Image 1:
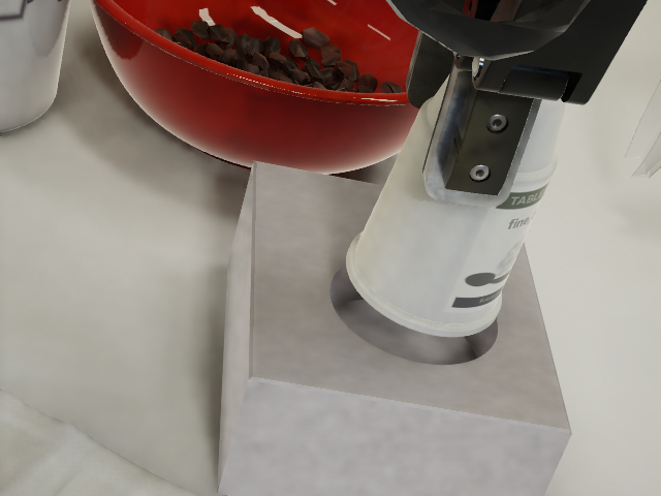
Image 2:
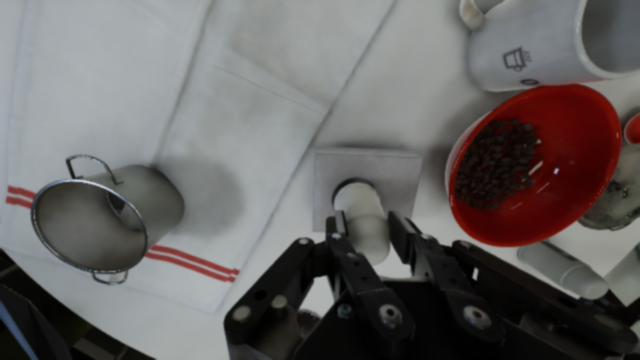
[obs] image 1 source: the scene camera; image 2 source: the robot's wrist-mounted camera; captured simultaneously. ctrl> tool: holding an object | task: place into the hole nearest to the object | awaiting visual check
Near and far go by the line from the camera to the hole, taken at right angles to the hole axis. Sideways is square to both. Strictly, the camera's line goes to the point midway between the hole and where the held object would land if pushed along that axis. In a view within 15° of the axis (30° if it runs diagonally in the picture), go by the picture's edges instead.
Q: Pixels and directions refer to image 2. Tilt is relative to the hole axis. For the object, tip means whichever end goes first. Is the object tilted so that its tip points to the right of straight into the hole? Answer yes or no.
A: yes

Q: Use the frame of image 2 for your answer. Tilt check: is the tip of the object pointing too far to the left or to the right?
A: right
